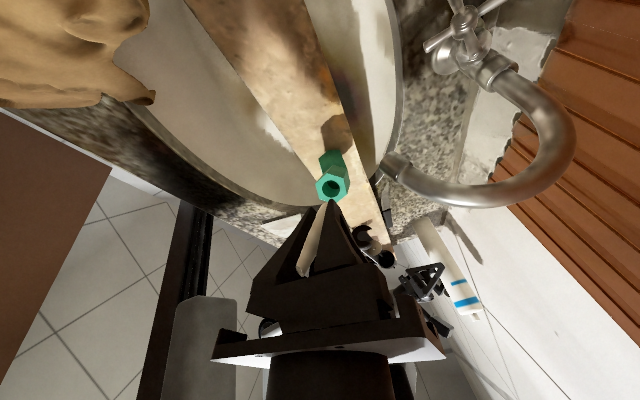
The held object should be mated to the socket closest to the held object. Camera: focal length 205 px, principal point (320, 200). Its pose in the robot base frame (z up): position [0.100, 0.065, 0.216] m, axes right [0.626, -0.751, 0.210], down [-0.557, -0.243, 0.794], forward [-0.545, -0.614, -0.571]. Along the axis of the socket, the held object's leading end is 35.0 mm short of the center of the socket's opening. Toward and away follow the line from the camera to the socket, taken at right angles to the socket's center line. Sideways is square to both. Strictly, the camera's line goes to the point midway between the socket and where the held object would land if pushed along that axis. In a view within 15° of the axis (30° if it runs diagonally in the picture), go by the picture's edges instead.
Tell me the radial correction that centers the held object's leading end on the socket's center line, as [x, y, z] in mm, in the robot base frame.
[3.1, 6.8, -6.4]

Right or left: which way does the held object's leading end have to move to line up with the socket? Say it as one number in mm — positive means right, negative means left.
-8

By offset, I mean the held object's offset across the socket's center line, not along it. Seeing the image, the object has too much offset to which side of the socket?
The right

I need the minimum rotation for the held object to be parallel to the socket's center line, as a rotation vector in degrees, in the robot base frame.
[1, 0, 0]

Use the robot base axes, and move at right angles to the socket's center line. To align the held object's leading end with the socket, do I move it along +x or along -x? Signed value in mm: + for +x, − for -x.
3

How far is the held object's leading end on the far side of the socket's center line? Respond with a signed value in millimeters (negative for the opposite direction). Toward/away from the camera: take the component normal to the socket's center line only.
6

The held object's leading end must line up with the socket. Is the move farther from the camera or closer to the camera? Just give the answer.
Closer

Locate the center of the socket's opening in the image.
(330, 189)

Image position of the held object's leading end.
(329, 211)

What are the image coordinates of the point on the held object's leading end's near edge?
(333, 203)

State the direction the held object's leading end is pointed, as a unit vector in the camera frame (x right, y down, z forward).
[0.23, -0.34, 0.91]

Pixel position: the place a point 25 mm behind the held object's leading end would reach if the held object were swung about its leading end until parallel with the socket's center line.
(323, 224)

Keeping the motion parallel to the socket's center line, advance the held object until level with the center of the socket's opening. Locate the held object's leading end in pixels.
(335, 197)
